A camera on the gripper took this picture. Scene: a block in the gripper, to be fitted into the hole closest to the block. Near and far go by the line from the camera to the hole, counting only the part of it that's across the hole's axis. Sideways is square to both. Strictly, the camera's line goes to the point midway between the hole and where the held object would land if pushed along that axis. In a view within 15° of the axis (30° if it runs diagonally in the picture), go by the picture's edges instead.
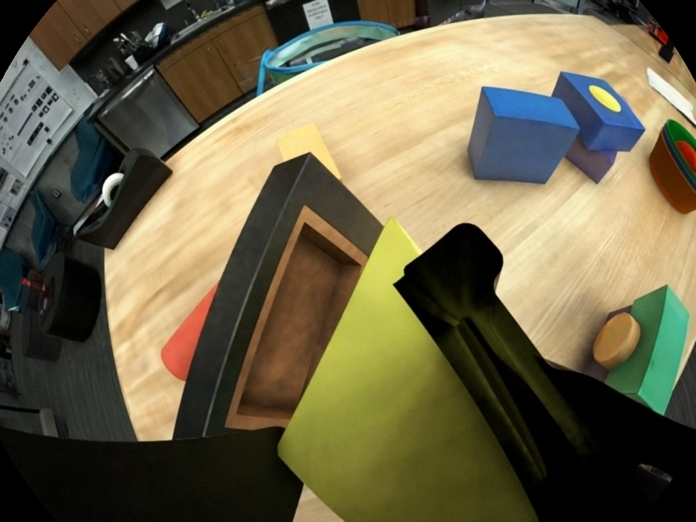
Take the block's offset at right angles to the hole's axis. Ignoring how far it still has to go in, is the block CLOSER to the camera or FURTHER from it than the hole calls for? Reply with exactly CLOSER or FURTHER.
CLOSER
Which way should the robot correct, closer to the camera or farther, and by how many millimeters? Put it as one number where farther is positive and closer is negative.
+3.6 mm
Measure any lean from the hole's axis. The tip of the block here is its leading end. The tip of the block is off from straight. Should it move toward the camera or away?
toward
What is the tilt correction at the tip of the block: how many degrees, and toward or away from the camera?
10° toward the camera
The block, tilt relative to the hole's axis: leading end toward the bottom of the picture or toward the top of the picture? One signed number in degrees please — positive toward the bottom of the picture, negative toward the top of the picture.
1
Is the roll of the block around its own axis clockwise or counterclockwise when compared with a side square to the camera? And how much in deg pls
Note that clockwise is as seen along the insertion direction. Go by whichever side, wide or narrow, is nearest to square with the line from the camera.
Clockwise, 13°
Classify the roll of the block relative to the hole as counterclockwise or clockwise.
Clockwise
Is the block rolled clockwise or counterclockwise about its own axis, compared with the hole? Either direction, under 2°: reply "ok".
Clockwise
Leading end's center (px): (381, 353)
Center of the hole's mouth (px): (308, 332)
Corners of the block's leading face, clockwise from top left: (388, 215), (444, 284), (370, 467), (271, 451)
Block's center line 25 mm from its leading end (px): (457, 369)
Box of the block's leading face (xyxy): [271, 215, 444, 467]
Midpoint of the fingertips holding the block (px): (367, 404)
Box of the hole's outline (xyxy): [235, 221, 363, 419]
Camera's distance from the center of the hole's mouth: 10.7 cm
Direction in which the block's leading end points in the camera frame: [-0.65, 0.06, 0.76]
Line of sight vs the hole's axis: 44°
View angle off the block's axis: 49°
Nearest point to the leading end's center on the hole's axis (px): (387, 355)
